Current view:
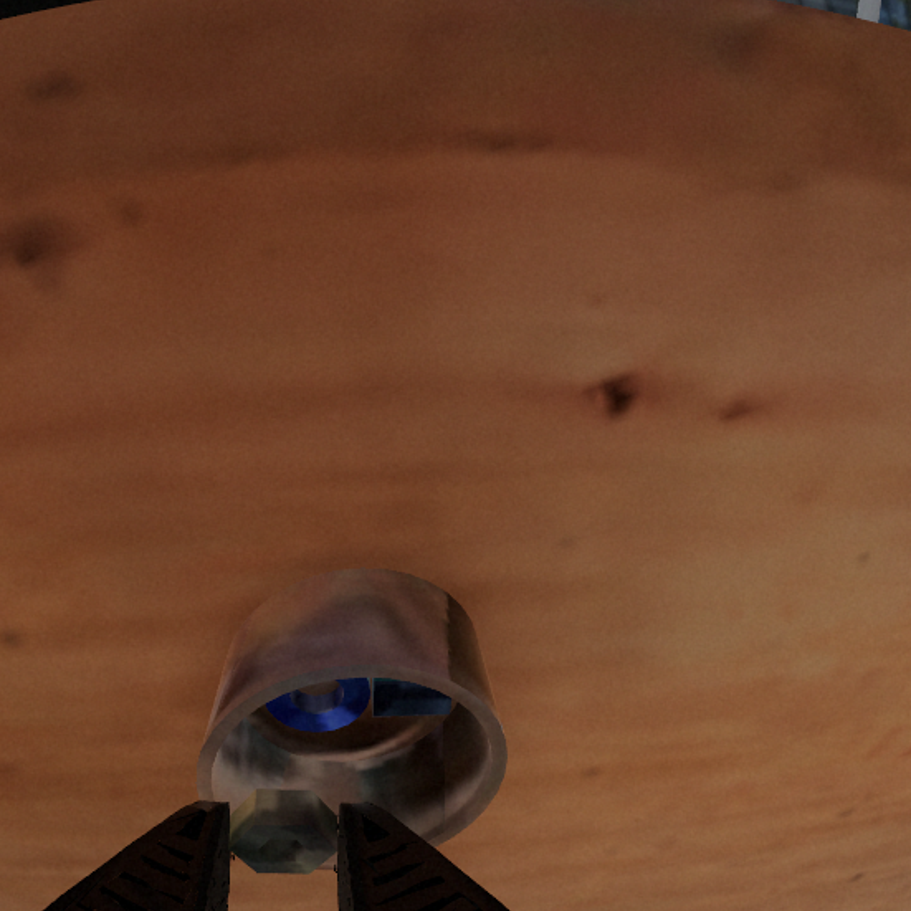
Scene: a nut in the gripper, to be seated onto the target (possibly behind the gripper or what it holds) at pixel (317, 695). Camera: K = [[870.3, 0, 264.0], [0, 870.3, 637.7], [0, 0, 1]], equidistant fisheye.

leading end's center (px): (284, 815)
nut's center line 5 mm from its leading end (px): (283, 850)
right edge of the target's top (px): (371, 694)
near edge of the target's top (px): (317, 654)
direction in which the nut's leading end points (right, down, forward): [0.04, -0.71, 0.71]
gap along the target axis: 26.7 mm
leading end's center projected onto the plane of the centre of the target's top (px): (284, 669)
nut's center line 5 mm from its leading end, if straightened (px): (283, 848)
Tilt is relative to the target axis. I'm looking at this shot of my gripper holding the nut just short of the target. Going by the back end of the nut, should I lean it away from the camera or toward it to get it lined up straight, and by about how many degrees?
Toward the camera, 5°
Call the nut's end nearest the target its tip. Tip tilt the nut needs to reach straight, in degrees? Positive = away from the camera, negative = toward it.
+5°
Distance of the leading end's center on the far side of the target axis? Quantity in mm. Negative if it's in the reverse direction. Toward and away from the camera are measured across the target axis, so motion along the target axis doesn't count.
-5.2
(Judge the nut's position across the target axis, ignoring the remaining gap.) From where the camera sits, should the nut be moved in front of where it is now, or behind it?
behind
